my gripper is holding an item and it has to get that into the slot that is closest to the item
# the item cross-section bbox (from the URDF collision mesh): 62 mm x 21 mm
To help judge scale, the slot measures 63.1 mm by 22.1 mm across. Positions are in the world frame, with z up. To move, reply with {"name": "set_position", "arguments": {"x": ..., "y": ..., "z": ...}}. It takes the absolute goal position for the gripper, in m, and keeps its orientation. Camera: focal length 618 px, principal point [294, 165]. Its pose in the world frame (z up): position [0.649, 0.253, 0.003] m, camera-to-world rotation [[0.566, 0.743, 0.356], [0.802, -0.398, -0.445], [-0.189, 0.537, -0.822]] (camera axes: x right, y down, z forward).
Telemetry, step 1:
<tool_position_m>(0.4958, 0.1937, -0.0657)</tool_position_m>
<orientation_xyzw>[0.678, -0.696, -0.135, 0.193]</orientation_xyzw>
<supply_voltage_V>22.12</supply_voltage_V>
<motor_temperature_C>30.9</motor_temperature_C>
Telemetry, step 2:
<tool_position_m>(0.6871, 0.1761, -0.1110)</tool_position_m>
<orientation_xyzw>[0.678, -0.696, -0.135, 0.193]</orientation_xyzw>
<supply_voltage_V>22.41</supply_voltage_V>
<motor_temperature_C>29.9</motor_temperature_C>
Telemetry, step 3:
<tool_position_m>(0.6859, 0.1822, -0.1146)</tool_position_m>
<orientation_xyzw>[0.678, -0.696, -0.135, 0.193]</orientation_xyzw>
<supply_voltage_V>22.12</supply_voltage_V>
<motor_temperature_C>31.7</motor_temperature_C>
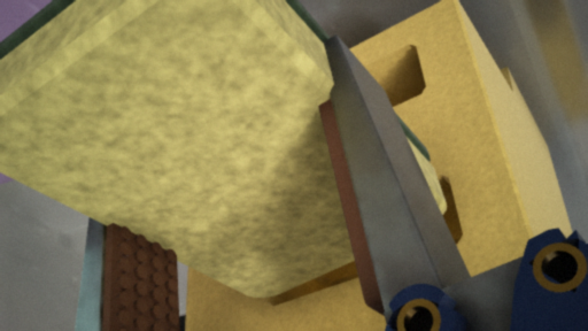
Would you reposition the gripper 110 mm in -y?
{"name": "set_position", "arguments": {"x": 0.6859, "y": 0.0722, "z": -0.1146}}
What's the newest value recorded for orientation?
[0.678, -0.696, -0.135, 0.193]
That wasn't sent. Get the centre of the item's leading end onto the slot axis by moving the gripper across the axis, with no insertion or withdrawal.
{"name": "set_position", "arguments": {"x": 0.6853, "y": 0.1804, "z": -0.1157}}
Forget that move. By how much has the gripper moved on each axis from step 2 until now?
(-0.0012, 0.0061, -0.0036)
